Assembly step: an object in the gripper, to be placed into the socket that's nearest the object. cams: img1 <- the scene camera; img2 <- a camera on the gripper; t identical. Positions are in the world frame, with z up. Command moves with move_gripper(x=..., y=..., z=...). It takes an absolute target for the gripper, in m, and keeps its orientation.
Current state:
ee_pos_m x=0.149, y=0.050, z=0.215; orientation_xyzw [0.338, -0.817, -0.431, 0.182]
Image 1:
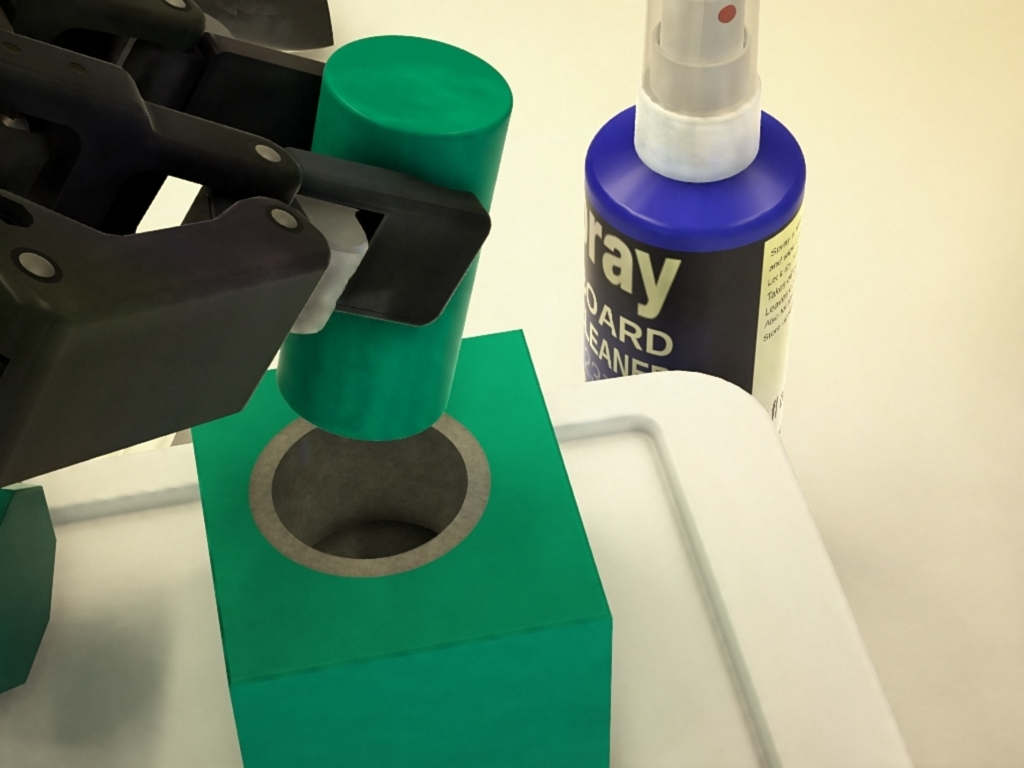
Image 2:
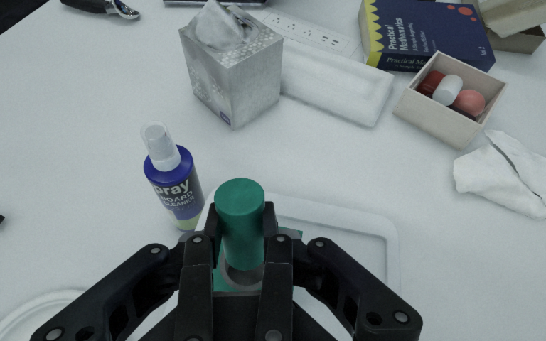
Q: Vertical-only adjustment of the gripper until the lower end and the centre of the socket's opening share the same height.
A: move_gripper(x=0.149, y=0.050, z=0.191)
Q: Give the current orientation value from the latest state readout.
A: [0.338, -0.817, -0.431, 0.182]
